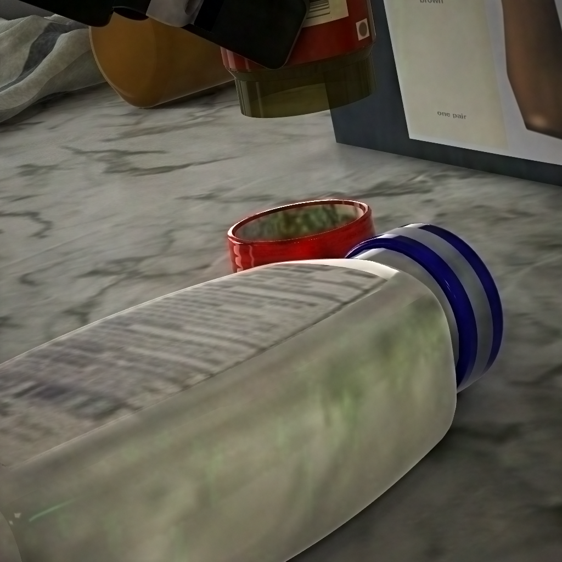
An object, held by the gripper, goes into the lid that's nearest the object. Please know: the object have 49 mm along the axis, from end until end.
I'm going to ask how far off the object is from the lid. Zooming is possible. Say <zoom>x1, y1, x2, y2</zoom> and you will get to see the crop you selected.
<zoom>210, 0, 510, 300</zoom>
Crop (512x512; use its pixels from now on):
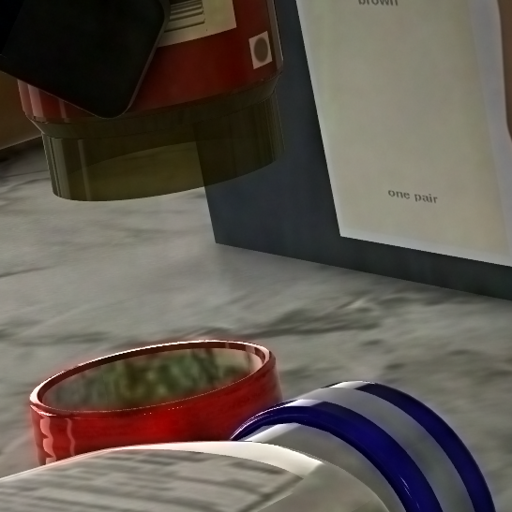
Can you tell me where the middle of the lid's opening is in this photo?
(151, 375)
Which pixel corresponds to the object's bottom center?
(168, 169)
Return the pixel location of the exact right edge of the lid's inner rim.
(266, 355)
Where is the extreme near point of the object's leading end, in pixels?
(173, 193)
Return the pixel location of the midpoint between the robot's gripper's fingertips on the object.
(185, 36)
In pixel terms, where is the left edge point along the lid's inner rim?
(36, 395)
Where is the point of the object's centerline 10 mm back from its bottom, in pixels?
(158, 112)
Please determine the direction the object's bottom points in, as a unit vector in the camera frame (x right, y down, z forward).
[0.18, 0.94, 0.30]
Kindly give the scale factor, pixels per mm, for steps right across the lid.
5.7
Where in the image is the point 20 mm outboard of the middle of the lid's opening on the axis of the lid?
(131, 264)
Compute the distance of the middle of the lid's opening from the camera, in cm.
47.3 cm
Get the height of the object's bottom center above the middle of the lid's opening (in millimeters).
35.4
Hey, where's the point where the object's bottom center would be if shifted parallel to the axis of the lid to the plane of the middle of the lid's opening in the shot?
(202, 367)
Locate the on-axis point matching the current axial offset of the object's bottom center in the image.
(115, 178)
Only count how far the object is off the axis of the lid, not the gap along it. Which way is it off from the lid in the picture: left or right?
Right
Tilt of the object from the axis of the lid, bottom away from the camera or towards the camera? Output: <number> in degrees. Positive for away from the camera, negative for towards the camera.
1
